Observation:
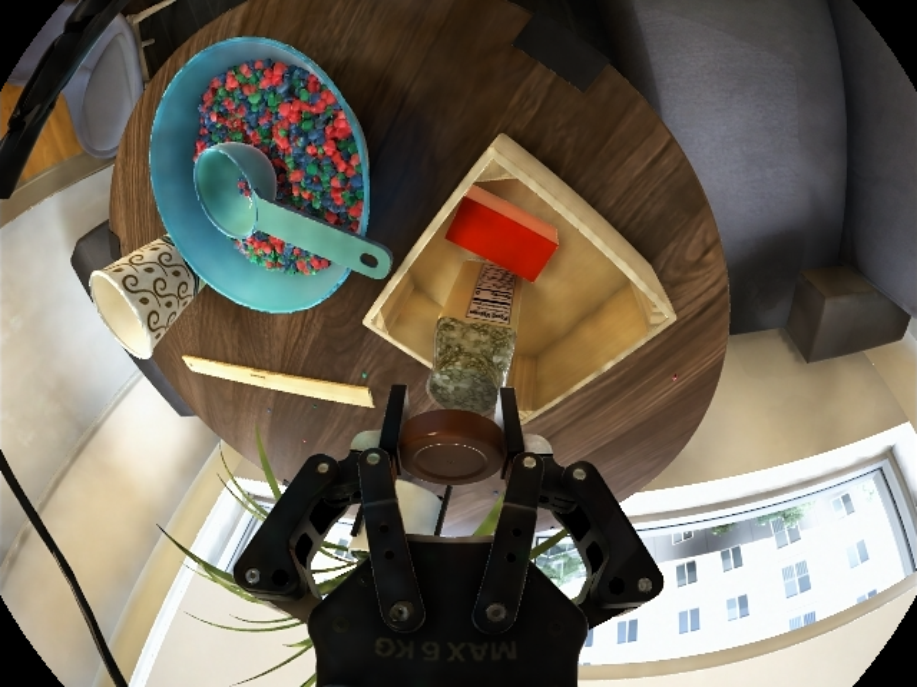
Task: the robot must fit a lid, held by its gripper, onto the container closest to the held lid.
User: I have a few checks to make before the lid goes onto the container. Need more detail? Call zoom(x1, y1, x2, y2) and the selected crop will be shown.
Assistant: zoom(380, 330, 540, 490)
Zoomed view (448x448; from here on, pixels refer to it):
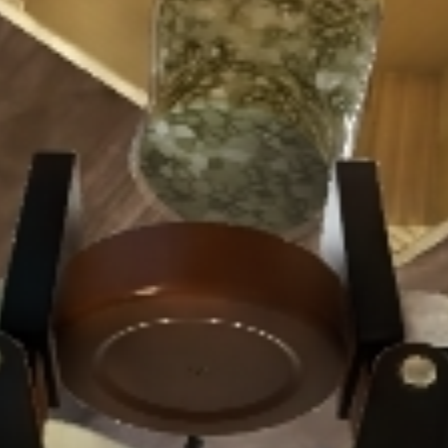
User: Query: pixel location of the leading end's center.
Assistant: (200, 308)
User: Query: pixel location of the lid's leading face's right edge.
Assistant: (343, 322)
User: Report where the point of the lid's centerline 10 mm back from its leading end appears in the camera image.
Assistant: (197, 364)
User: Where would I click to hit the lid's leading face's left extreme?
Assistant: (54, 289)
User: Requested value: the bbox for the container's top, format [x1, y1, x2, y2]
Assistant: [128, 102, 336, 246]
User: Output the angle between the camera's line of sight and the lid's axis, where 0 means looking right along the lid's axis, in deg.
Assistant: 57°
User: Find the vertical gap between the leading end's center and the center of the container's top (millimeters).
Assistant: 28.6 mm
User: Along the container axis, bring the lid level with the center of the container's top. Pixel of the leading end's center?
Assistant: (235, 172)
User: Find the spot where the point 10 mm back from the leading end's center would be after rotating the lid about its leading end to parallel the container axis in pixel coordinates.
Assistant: (186, 362)
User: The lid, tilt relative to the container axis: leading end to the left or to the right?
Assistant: left
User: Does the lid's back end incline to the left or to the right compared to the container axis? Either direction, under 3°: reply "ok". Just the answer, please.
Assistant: right
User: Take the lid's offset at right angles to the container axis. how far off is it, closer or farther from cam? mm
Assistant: closer, 1.9 mm
